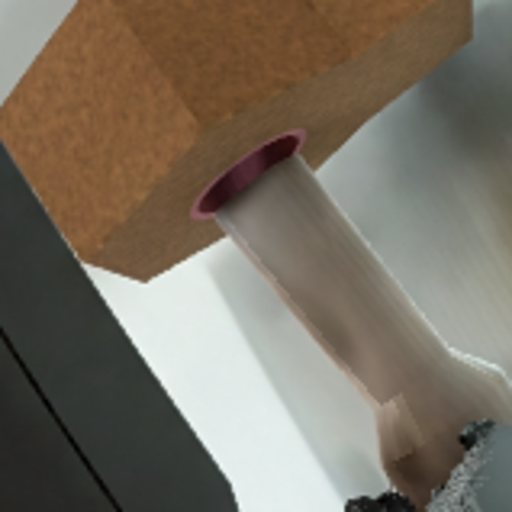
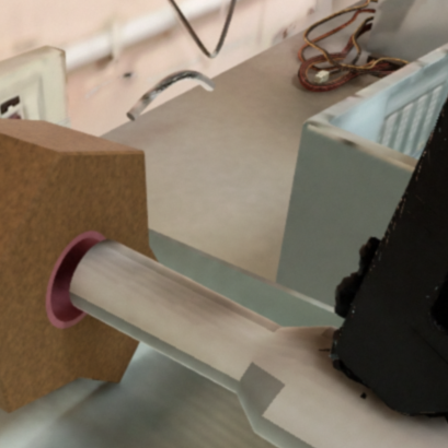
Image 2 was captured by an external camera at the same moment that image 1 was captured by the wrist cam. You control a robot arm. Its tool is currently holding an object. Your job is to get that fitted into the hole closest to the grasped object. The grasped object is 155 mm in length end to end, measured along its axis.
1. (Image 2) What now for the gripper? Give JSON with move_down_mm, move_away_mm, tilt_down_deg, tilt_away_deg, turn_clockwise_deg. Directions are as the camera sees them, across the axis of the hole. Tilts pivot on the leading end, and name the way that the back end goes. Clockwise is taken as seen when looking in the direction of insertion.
{"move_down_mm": 2.4, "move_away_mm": -0.4, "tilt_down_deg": -5, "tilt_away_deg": 1, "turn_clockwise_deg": 0}
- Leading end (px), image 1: [255, 184]
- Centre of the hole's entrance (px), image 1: [248, 175]
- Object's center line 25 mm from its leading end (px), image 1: [349, 312]
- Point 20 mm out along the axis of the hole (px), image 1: [321, 274]
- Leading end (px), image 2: [95, 273]
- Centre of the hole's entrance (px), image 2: [80, 279]
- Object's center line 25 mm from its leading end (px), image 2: [195, 328]
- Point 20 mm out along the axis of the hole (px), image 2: [162, 314]
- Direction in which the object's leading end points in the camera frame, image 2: [-0.77, -0.43, 0.46]
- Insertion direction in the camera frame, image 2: [-0.82, -0.35, 0.45]
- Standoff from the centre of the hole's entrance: 2.5 mm
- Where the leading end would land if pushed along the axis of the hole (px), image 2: [85, 269]
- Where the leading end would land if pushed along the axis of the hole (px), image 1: [246, 172]
